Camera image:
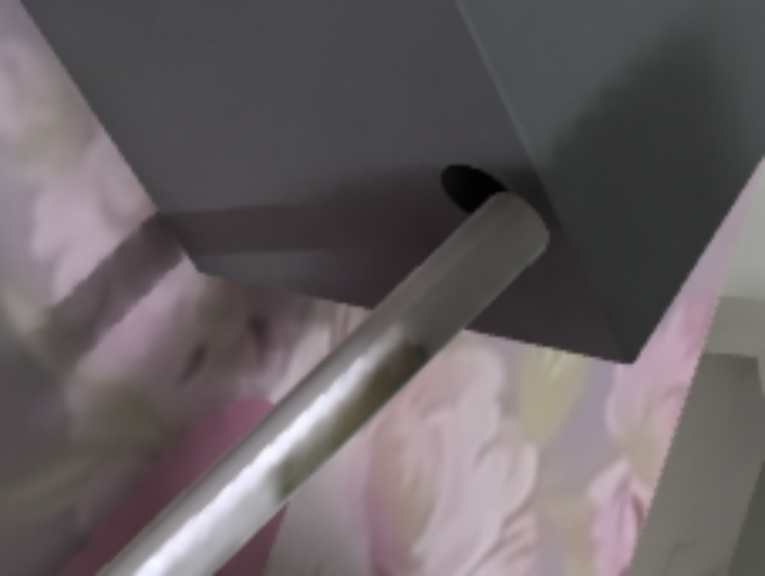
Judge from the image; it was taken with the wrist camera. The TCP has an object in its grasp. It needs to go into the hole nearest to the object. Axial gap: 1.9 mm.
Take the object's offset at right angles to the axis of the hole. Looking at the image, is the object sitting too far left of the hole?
No
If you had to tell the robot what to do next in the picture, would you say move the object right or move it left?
I'd say move it left.
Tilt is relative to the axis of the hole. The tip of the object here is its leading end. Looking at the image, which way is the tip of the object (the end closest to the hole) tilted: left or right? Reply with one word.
right
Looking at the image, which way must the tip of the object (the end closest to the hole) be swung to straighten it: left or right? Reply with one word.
left
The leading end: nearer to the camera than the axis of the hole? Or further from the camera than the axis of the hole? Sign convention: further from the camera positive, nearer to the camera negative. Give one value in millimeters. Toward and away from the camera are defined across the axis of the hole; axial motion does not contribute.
-4
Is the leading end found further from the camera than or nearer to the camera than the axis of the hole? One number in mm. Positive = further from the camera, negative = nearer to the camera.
-4
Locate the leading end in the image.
(520, 220)
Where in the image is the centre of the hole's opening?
(479, 195)
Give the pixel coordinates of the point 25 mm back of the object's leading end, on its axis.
(366, 369)
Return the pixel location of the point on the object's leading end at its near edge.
(531, 205)
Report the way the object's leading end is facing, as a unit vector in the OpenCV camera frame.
[0.69, -0.66, 0.32]
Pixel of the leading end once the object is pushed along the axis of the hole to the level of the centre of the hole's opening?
(529, 207)
